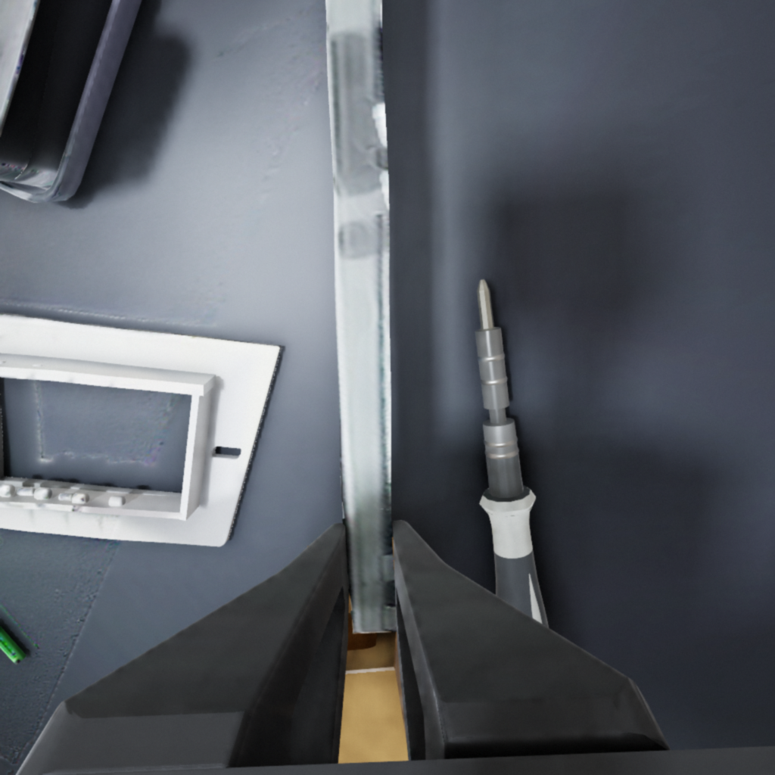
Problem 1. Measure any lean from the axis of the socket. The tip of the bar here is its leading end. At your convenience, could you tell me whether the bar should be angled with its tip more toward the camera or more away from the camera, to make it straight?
Away

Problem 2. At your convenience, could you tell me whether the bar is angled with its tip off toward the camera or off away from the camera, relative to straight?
Toward

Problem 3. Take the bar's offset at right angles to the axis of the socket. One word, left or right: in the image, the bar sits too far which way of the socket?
right

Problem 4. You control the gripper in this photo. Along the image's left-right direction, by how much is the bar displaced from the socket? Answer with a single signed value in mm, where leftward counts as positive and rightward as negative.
-5.7 mm

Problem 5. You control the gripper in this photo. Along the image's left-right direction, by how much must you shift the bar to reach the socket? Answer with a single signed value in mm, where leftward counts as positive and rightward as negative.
+5.7 mm

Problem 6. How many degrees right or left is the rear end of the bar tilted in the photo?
7° right.

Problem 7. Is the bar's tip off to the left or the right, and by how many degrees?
The left, 7°

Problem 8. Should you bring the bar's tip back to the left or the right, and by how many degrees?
The right, 7°

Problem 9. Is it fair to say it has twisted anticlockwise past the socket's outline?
Yes
